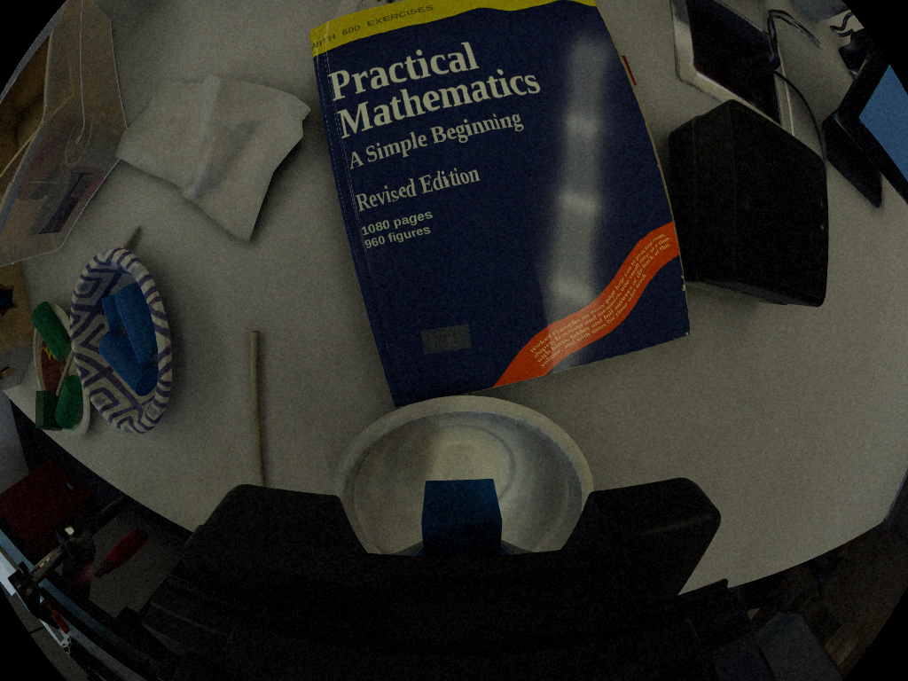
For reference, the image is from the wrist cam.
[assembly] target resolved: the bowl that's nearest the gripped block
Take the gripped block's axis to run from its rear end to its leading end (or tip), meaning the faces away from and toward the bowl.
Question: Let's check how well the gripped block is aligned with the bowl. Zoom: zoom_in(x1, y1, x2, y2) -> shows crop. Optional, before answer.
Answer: zoom_in(300, 161, 820, 681)
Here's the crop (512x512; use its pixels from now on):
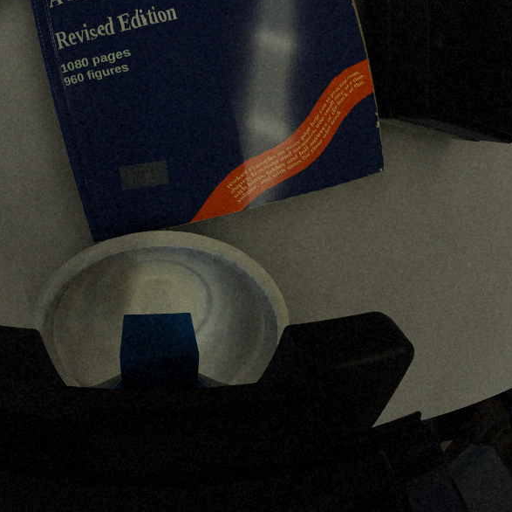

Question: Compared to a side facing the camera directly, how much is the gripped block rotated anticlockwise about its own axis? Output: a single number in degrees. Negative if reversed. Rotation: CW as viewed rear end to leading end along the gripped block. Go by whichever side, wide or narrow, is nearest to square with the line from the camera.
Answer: -1

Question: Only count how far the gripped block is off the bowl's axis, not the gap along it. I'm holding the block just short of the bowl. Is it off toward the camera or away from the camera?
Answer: It's off toward the camera.

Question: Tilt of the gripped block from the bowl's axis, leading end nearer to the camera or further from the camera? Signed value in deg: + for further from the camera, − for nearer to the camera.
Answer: -1

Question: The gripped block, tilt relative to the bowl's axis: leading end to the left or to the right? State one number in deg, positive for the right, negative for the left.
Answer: 0

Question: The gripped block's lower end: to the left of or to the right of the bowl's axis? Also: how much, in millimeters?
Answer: 1.6 mm left

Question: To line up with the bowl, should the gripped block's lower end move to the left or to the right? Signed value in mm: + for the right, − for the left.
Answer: +1.6
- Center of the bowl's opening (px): (160, 353)
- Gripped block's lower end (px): (158, 363)
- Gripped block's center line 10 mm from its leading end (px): (158, 377)
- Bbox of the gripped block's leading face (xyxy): [123, 311, 190, 404]
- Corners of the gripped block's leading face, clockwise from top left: (123, 313), (190, 311), (186, 402), (130, 404)
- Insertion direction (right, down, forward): [-0.02, -0.17, 0.98]
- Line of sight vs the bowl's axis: 39°
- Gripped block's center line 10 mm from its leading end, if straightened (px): (158, 377)
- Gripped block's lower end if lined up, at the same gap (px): (162, 389)
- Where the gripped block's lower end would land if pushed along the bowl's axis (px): (156, 328)
